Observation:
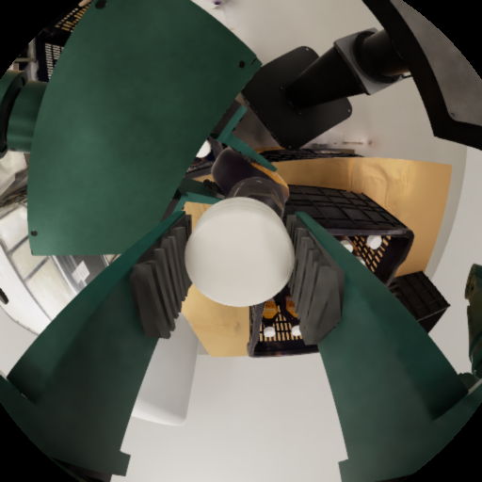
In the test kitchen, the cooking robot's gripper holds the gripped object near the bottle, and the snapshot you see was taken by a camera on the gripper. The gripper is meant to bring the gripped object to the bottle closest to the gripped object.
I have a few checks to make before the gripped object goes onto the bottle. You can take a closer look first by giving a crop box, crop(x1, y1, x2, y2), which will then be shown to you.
crop(150, 140, 350, 340)
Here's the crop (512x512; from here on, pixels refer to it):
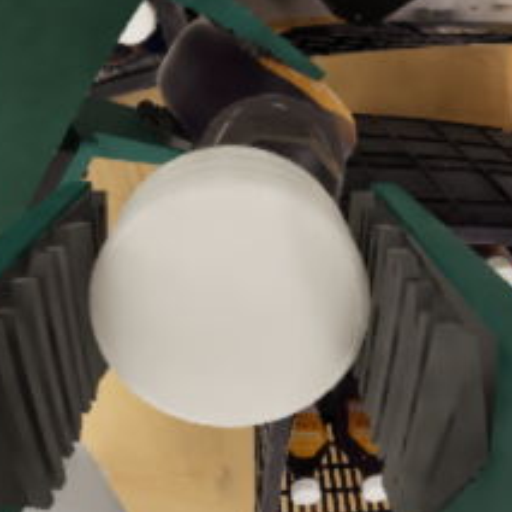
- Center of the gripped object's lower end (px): (230, 261)
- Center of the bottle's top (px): (276, 198)
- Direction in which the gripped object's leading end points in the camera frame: [0.00, -0.40, 0.92]
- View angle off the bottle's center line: 25°
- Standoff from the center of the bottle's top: 36.1 mm
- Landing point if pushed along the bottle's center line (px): (233, 175)
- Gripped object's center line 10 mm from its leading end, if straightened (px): (229, 298)
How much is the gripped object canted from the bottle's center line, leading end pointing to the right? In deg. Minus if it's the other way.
-1
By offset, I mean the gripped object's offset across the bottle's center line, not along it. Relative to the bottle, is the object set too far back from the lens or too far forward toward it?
Too far forward toward the lens, 6.1 mm.
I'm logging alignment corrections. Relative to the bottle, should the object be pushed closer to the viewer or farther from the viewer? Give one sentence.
It should be pushed farther from the viewer.
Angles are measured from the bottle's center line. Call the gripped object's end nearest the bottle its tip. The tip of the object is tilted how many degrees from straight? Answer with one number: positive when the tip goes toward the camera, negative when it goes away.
-7°
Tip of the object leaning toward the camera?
No
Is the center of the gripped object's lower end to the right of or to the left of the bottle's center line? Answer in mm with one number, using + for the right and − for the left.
-9.2
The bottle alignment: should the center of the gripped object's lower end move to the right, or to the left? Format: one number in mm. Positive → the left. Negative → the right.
-9.2
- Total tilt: 7°
